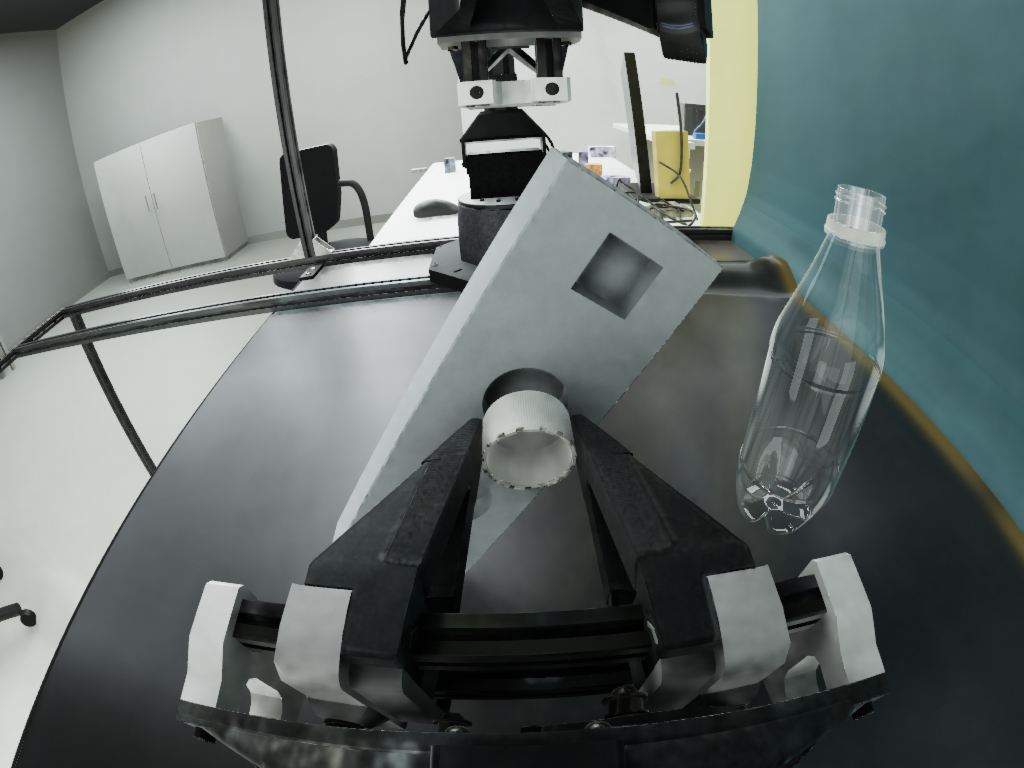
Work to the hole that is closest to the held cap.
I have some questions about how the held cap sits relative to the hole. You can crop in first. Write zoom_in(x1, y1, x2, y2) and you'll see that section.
zoom_in(460, 340, 610, 490)
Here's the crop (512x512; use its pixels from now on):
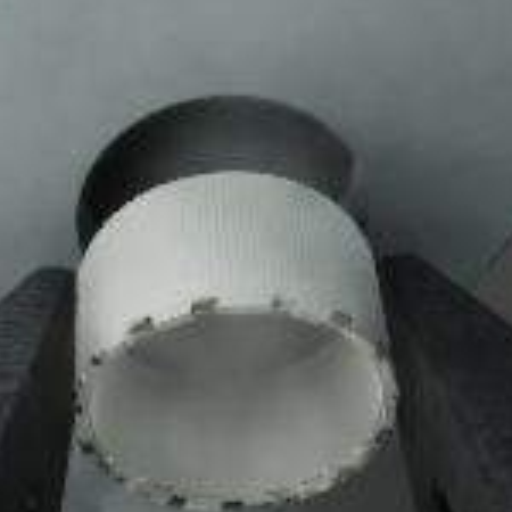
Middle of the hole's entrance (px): (223, 220)
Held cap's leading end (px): (225, 275)
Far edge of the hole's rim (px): (236, 331)
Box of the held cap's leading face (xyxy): [78, 166, 371, 372]
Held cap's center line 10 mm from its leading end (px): (231, 349)
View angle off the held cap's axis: 46°
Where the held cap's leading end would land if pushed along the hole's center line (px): (219, 221)

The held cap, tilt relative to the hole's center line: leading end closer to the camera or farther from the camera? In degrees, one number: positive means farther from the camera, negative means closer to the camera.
-7

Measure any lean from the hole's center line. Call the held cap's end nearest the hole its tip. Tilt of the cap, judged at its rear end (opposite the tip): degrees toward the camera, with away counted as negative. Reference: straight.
-7°

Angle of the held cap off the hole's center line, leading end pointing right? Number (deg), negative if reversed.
1

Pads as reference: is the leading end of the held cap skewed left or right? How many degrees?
2° left
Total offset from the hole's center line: 0.5 mm
